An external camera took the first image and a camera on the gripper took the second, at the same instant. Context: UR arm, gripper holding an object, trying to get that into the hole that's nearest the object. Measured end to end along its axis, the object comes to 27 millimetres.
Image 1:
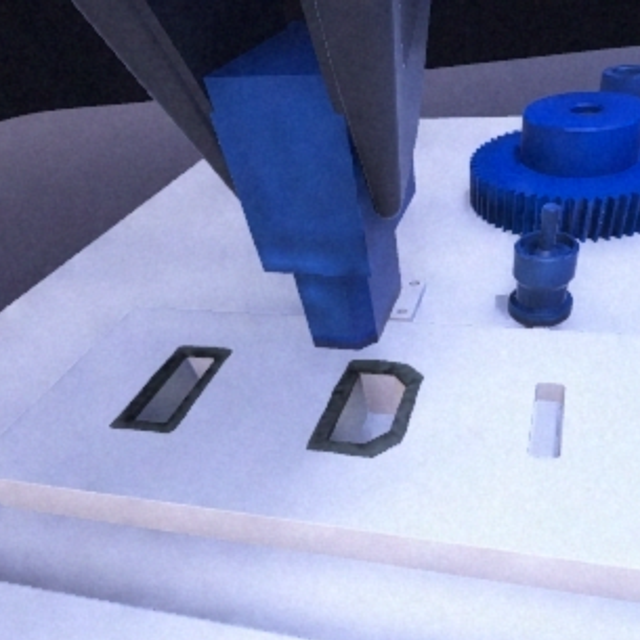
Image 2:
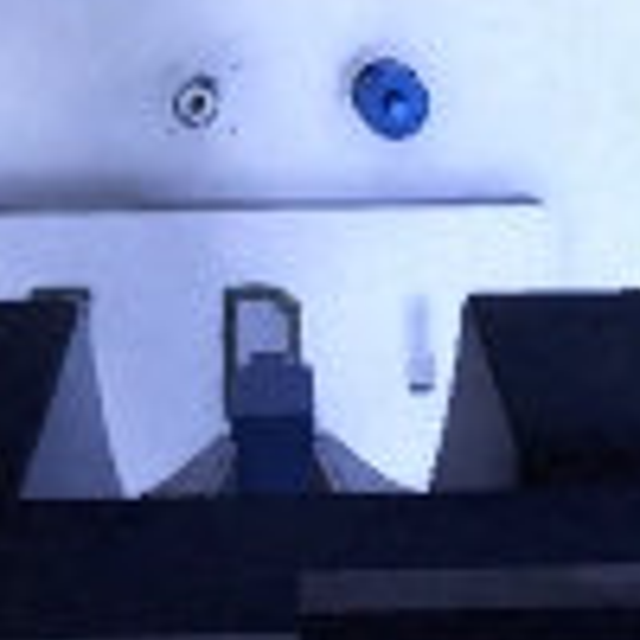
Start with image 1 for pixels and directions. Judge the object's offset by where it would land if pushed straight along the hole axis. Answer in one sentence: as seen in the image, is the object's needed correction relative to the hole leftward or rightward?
Its needed correction is leftward.
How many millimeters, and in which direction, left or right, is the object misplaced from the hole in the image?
1.7 mm, right
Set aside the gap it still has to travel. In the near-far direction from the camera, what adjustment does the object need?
Move it farther from the camera.
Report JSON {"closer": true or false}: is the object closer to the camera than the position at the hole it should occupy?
{"closer": true}
